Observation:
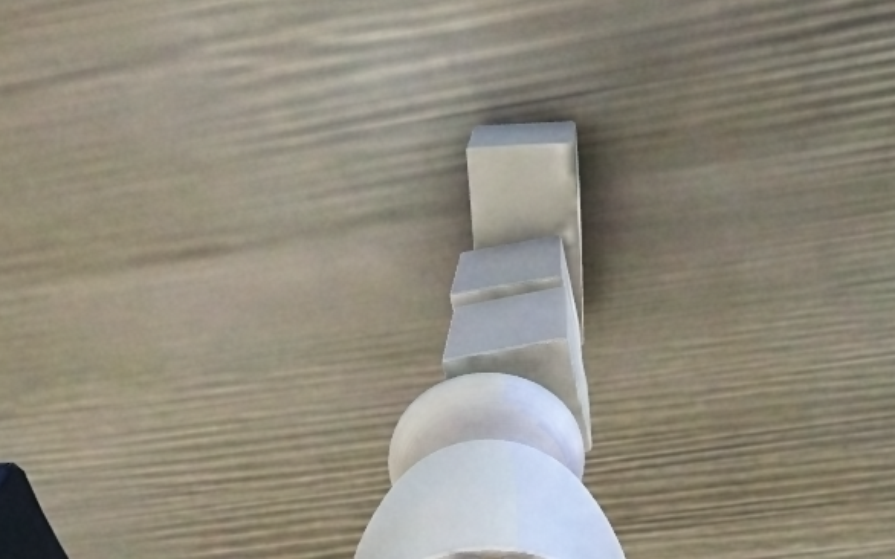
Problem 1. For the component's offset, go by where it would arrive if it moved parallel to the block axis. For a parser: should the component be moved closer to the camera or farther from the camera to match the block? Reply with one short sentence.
It should be moved closer to the camera.
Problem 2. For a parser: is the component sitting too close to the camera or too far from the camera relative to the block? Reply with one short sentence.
It is too far from the camera.
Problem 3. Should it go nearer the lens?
Yes
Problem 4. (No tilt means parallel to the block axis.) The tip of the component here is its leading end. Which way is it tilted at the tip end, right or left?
left
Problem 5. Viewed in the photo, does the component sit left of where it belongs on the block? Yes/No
Yes
